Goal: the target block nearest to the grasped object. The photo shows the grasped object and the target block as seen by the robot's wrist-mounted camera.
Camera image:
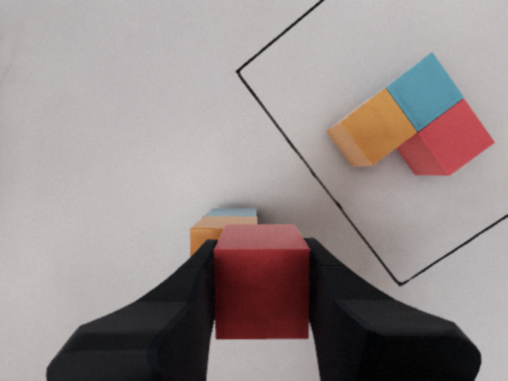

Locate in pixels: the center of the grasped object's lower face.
(260, 257)
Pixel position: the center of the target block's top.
(223, 261)
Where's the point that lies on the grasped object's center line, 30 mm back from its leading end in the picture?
(261, 284)
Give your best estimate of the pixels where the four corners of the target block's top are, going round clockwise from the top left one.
(189, 227), (257, 228), (256, 294), (189, 293)
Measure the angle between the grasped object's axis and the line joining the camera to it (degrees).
23 deg
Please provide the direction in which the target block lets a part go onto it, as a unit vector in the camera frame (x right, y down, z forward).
[0.02, -0.08, 1.00]
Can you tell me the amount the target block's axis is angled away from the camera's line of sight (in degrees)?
22 deg
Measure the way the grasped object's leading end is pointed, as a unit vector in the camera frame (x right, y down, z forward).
[0.00, -0.12, 0.99]
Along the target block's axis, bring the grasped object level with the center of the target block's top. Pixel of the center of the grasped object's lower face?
(260, 255)
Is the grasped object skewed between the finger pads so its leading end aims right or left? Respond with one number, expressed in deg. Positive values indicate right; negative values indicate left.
0
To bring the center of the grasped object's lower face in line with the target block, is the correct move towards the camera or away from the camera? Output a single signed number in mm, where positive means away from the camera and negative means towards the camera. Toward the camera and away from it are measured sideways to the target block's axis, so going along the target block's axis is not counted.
7.6
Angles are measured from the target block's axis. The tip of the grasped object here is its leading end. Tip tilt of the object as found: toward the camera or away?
As found, the tip is tilted 3° toward the camera.
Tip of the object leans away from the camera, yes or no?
No
